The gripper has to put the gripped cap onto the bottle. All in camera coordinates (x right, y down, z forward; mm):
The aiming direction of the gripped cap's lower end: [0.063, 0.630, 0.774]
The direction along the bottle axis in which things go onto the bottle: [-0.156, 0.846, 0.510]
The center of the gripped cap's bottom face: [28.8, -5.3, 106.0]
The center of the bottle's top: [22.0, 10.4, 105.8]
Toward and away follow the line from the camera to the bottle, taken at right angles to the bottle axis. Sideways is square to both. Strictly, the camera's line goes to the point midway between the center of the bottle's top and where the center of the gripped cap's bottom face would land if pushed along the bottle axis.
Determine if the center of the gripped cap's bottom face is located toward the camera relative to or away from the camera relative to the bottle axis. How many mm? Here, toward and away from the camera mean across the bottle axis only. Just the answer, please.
away, 9.3 mm
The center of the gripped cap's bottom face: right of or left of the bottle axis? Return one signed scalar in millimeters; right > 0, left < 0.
1.5
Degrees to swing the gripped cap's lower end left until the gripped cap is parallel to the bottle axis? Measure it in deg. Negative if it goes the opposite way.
4
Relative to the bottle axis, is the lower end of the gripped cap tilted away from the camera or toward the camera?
away
